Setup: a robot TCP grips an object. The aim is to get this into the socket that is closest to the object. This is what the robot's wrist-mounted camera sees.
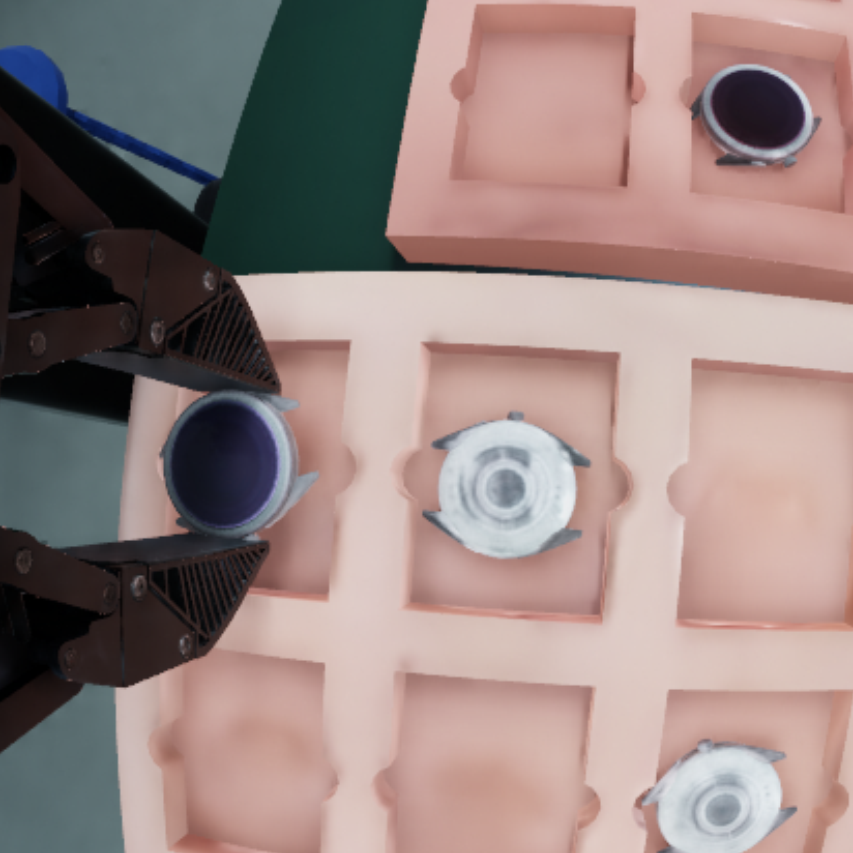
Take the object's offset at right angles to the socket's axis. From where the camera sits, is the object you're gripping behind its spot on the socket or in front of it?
In front
